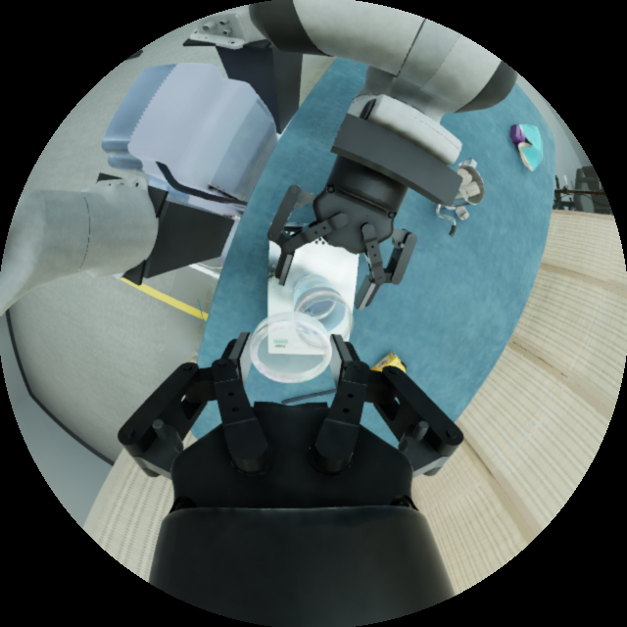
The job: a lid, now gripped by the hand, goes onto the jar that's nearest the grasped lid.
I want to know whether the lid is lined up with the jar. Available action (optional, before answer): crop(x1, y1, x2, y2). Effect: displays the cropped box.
crop(170, 200, 410, 440)
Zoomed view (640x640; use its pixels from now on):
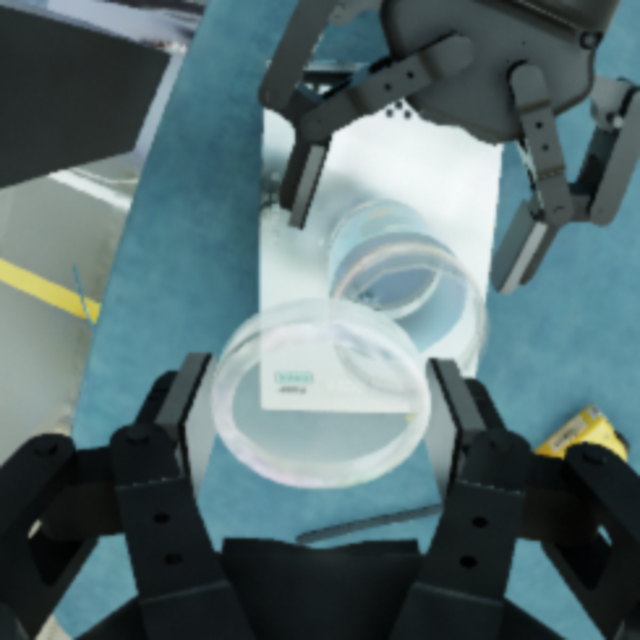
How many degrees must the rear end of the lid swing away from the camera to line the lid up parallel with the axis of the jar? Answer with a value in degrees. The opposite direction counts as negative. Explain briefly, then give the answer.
Leading end at (320, 389)
10 mm back along its center line: (320, 414)
If it were straight, that would be at (320, 408)
The difference has a component of 6.1 px away from the camera
At about 3.5 px/mm, that's 6.1 / 3.5 = 1.7 mm
Its rear end leans asin(1.7 / 10) = 10° that way, so its leading end points towards the camera
Final answer: -10
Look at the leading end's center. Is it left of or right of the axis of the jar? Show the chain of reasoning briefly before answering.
Leading end at (320, 389), jar at (413, 337)
Gap along the axis ≈ 37.9 mm
Pushed straight on, it lands at (321, 335)
Its miss has a component of 90.5 px left
Scale that way ≈ 3.07 px/mm
Offset = 90.5 / 3.07 = 29.5 mm
Final answer: Left
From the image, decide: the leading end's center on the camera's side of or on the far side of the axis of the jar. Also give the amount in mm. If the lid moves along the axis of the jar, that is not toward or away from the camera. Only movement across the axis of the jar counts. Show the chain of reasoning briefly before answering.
Leading end at (320, 389), jar at (413, 337)
Gap along the axis ≈ 37.9 mm
Pushed straight on, it lands at (321, 335)
Its miss has a component of 18.2 px towards the camera
Scale that way ≈ 2.83 px/mm
Offset = 18.2 / 2.83 = 6.4 mm
Final answer: Camera's side, 6.4 mm
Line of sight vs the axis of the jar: 24 degrees
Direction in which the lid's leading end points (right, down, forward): [-0.07, -0.49, 0.87]
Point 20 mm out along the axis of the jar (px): (423, 363)
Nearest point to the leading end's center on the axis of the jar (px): (433, 391)
